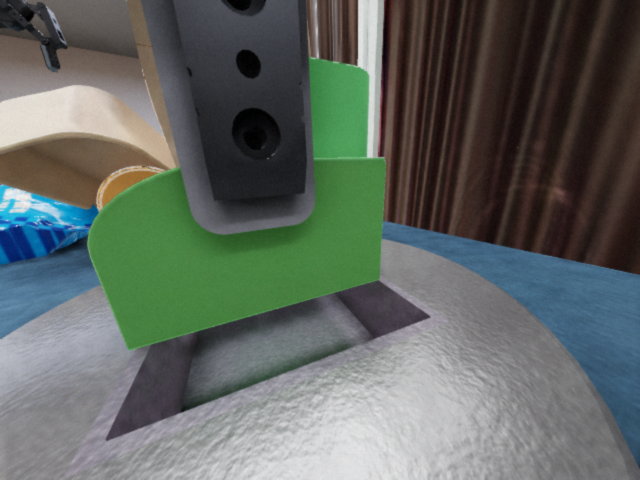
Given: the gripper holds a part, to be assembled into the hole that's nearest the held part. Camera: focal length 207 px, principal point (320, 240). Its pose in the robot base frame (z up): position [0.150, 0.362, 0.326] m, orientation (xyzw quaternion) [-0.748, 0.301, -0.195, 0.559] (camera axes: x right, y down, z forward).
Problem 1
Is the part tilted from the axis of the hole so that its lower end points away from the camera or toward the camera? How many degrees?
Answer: away, 1 degree

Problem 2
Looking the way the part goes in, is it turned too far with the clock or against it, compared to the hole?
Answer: Against it

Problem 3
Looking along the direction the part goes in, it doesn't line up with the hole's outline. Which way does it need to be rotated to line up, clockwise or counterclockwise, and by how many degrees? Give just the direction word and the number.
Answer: clockwise 2

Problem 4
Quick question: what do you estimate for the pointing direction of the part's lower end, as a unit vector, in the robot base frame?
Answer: [0.00, 0.01, -1.00]

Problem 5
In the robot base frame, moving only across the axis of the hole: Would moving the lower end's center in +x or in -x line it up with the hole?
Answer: -x

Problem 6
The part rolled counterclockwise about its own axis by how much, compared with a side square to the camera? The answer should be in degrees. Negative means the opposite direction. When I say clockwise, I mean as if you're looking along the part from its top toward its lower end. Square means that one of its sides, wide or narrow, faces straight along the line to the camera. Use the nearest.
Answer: 6

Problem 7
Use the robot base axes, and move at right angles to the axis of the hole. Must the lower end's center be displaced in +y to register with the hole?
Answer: no

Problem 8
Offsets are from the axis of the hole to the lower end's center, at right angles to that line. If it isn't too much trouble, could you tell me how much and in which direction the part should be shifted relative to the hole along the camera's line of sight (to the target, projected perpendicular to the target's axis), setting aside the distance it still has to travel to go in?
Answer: 14.6 mm toward the camera

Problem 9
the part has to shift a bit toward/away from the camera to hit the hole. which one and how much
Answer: toward, 14.6 mm

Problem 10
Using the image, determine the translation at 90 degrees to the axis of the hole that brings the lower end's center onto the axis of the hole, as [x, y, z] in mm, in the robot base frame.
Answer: [-2.0, -15.2, 0.0]
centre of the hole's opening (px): (279, 287)
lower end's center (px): (262, 263)
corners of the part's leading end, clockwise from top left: (183, 252), (309, 232), (380, 280), (127, 352)
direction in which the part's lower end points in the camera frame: [0.04, 0.95, 0.31]
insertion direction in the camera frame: [0.04, 0.95, 0.30]
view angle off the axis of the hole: 61 degrees
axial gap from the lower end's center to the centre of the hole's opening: 3.4 mm
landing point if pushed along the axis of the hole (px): (263, 271)
